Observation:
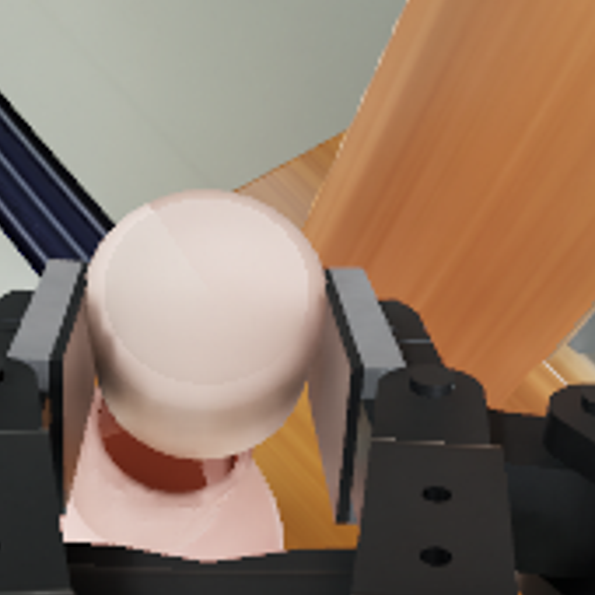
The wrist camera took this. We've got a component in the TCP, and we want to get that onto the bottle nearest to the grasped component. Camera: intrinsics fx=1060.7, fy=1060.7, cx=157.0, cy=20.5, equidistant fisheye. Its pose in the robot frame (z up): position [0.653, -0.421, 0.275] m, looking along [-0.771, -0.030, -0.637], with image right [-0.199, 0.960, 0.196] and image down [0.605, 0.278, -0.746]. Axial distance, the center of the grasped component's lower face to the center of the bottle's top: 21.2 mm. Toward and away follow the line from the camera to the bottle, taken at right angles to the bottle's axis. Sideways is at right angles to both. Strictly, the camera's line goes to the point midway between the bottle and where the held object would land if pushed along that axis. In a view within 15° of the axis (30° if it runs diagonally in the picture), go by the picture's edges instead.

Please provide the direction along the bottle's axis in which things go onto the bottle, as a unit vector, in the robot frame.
[0.00, 0.00, -1.00]
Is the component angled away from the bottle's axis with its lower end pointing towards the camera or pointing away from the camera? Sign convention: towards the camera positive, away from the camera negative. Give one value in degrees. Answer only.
-15
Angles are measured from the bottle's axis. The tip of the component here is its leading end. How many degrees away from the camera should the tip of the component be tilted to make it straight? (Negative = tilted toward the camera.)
-15°
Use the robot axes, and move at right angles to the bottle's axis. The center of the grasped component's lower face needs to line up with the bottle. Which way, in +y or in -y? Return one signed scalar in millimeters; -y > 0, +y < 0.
0.0
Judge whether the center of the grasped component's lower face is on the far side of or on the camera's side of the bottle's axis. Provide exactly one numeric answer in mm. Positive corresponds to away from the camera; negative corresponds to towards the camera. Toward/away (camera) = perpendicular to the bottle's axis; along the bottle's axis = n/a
+1.5
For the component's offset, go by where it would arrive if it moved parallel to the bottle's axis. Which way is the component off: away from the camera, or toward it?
away
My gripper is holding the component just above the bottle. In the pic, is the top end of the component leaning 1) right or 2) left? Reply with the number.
2
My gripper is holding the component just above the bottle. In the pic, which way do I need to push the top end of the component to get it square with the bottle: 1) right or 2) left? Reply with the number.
1
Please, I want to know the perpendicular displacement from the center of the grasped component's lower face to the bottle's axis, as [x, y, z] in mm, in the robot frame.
[1.5, 0.0, 0.0]
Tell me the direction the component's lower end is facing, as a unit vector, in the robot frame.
[-0.23, 0.16, -0.96]
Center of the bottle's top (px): [171, 426]
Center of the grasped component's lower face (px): [201, 357]
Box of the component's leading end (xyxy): [95, 262, 307, 459]
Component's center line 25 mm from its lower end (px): [206, 295]
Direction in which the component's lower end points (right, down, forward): [0.01, 0.62, 0.79]
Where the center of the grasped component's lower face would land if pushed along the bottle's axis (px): [173, 418]
